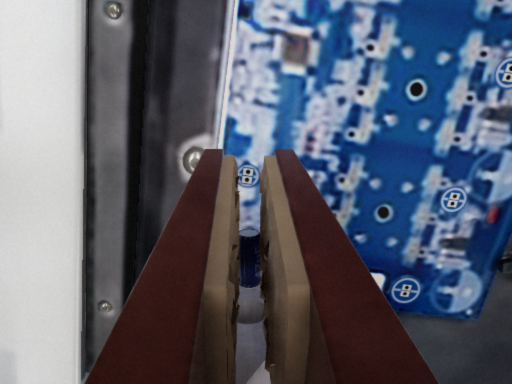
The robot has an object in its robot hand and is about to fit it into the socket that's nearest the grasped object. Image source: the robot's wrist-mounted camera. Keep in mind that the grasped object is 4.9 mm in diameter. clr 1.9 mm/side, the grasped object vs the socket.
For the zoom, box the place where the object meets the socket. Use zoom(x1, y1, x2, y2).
zoom(130, 194, 320, 384)
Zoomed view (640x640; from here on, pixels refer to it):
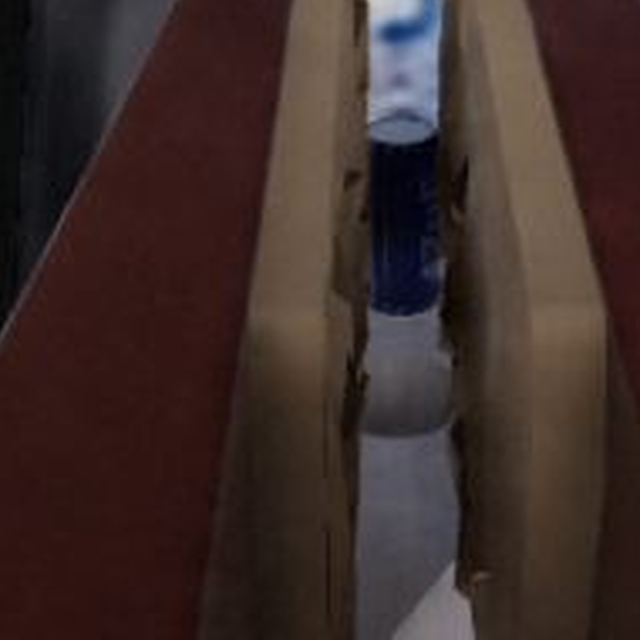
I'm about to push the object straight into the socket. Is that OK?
Not yet. Shift the object 4.3 mm further from the camera. Then push it straight in.
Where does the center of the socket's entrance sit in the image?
(397, 394)
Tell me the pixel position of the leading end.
(401, 301)
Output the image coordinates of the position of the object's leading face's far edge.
(401, 280)
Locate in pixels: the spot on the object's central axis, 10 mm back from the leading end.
(400, 145)
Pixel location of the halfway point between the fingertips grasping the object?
(400, 50)
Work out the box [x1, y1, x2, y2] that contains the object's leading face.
[359, 280, 443, 323]
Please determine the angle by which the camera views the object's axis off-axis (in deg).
60°
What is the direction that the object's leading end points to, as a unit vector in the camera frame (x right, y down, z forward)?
[0.00, 0.96, 0.28]
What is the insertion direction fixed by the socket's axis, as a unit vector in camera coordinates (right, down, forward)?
[-0.02, 0.95, 0.31]
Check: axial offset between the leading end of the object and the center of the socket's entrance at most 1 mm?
no
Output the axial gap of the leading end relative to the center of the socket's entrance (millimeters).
9.6 mm
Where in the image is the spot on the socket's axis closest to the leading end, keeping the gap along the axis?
(398, 264)
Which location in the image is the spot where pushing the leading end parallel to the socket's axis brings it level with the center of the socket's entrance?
(399, 436)
